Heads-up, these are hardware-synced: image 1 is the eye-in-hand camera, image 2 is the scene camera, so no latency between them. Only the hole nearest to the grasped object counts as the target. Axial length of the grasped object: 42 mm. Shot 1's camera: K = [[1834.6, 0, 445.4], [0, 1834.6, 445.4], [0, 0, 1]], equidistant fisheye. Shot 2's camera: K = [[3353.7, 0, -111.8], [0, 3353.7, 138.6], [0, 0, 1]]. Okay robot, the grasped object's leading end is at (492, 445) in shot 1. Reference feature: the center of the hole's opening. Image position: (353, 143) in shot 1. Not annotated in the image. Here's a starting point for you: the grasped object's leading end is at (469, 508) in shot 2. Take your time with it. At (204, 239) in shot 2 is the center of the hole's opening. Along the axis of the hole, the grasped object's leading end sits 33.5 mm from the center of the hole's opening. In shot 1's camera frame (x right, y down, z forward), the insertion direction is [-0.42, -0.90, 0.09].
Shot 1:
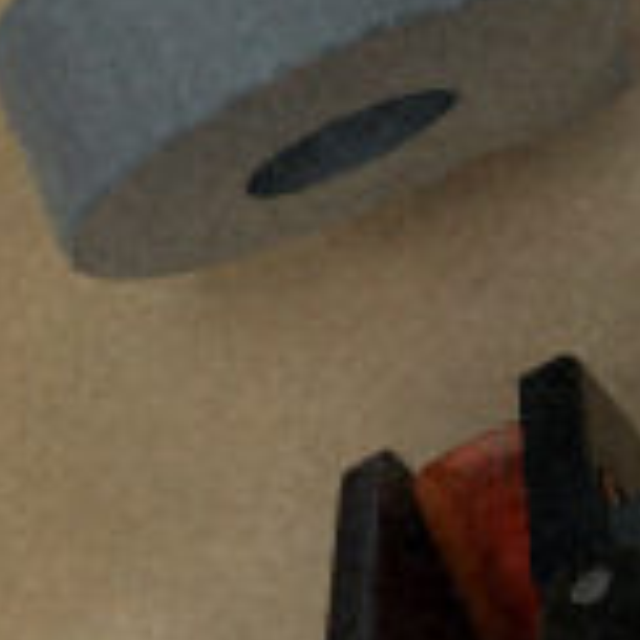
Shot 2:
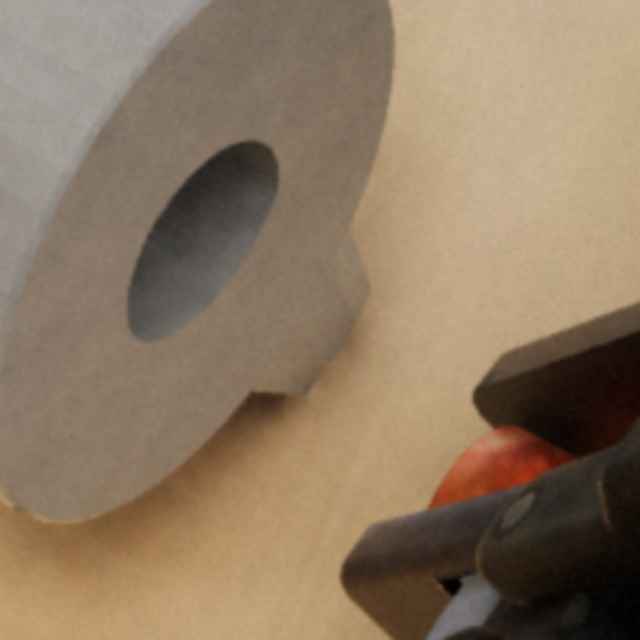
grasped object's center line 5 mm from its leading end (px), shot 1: (511, 486)
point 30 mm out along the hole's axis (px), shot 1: (474, 403)
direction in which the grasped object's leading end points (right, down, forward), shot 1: [-0.40, -0.90, 0.18]
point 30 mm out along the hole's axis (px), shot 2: (458, 385)
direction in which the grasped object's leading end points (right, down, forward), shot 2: [-0.73, -0.37, 0.57]
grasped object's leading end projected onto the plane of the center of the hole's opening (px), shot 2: (193, 344)
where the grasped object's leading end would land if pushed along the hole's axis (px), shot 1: (366, 172)

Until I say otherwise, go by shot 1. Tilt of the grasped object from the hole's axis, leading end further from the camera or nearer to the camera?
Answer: further

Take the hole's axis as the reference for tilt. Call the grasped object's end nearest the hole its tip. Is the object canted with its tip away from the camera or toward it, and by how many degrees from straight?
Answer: Tip away from the camera, 6°

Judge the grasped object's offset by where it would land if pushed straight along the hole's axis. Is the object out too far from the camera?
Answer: Yes

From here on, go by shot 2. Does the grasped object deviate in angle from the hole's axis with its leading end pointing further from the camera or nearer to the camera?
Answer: further
